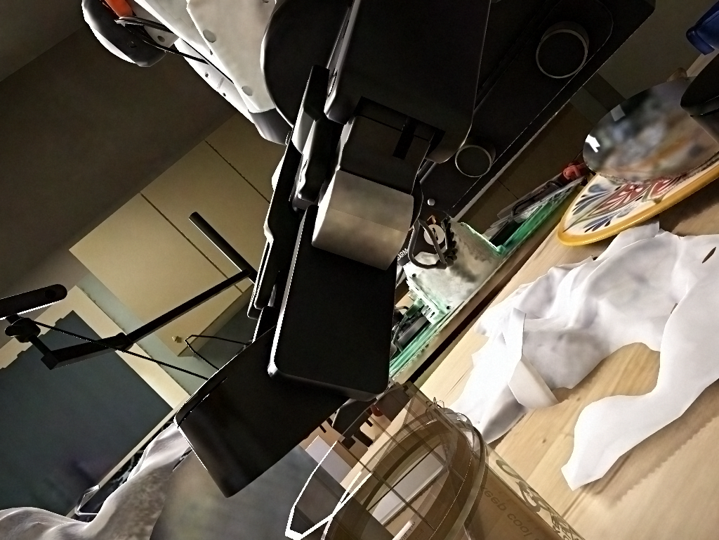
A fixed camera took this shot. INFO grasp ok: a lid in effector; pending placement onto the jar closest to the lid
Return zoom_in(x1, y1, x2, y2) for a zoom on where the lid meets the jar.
zoom_in(120, 200, 460, 540)
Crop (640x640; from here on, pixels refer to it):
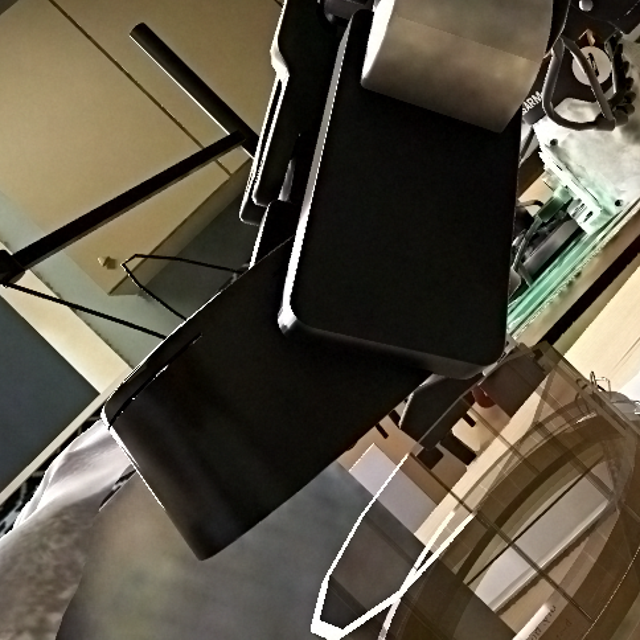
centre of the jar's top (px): (436, 474)
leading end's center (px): (370, 409)
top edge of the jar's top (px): (546, 340)
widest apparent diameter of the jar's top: 373 px
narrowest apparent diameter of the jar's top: 89 px
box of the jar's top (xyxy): [311, 342, 557, 638]
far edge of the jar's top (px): (410, 448)
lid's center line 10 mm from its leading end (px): (321, 345)
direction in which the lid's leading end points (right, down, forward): [0.64, 0.76, -0.13]
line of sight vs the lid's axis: 87 degrees
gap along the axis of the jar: 11.3 mm
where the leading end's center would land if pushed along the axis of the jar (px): (436, 472)
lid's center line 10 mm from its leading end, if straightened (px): (313, 353)

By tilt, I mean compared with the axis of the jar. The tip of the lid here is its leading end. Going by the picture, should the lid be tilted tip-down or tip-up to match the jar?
tip-up

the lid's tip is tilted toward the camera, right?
yes
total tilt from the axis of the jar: 9 degrees
